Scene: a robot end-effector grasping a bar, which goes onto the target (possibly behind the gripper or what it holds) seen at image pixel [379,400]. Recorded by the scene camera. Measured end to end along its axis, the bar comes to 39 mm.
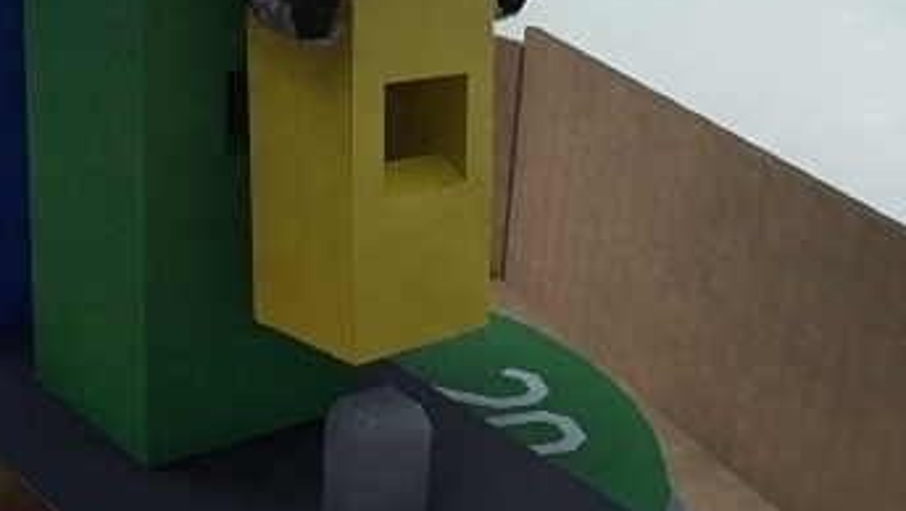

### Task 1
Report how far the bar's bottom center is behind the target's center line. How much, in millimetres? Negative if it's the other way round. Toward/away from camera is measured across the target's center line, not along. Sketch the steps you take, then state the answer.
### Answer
Bottom at (373, 324), target at (379, 400)
Gap along the axis ≈ 5.7 mm
Pushed straight on, it lands at (370, 383)
Its miss has a component of 16.4 px away from the viewer
Scale that way ≈ 5.22 px/mm
Offset = 16.4 / 5.22 = 3.1 mm
=> 3.1

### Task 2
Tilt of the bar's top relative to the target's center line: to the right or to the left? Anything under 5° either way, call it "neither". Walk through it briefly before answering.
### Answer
Bottom at (373, 324)
20 mm back along its center line: (372, 97)
If it were straight, that would be at (383, 101)
The difference has a component of 11.4 px to the left
At about 12.73 px/mm, that's 11.4 / 12.73 = 0.9 mm
Its top leans asin(0.9 / 20) = 3° that way, so its bottom points to the right
=> neither

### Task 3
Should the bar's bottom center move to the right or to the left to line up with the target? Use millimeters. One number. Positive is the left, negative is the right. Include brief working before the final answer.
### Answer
Bottom at (373, 324), target at (379, 400)
Gap along the axis ≈ 5.7 mm
Pushed straight on, it lands at (370, 383)
Its miss has a component of 10.1 px to the left
Scale that way ≈ 12.09 px/mm
Offset = 10.1 / 12.09 = 0.8 mm
=> -0.8

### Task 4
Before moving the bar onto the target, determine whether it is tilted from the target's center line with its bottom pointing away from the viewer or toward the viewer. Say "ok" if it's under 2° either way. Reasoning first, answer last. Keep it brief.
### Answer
If it were straight, the bar would be seen about 66° from end-on
It's seen about 69° from end-on
Its top leans 69 - 66 = 3° away from the viewer, so its bottom points toward the viewer
=> Toward
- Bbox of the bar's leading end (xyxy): [252, 286, 490, 367]
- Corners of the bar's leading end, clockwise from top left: (252, 321), (389, 286), (490, 327), (354, 367)
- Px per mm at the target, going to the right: 12.2
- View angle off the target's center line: 63°
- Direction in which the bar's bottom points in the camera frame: [-0.08, 0.96, 0.28]
